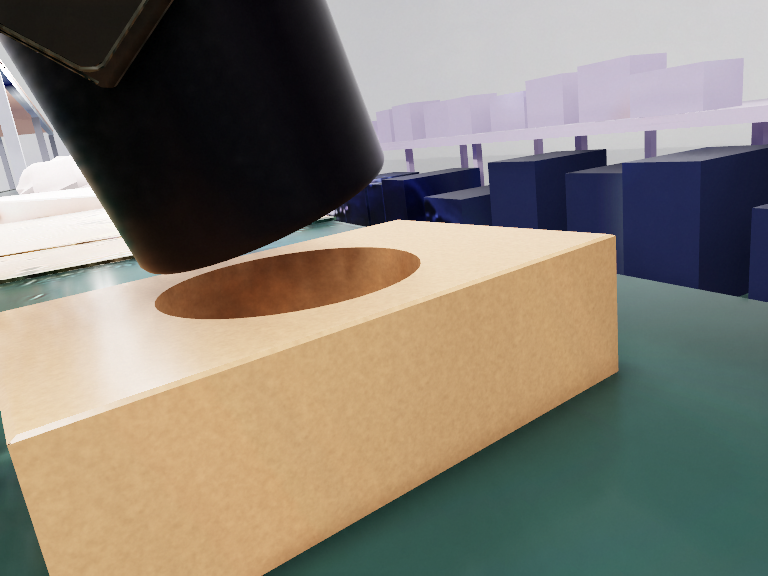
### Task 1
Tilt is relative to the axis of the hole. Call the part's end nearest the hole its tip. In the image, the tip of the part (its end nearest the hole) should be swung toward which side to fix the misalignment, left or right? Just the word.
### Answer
left

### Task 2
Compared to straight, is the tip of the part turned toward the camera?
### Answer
No

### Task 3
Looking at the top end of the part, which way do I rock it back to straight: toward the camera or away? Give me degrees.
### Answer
Away from the camera, 8°

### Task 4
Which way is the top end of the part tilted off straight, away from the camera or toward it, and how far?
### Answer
Toward the camera, 8 degrees

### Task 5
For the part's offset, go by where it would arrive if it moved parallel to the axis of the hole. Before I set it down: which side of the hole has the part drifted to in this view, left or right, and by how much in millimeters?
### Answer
Left, 3.5 millimeters
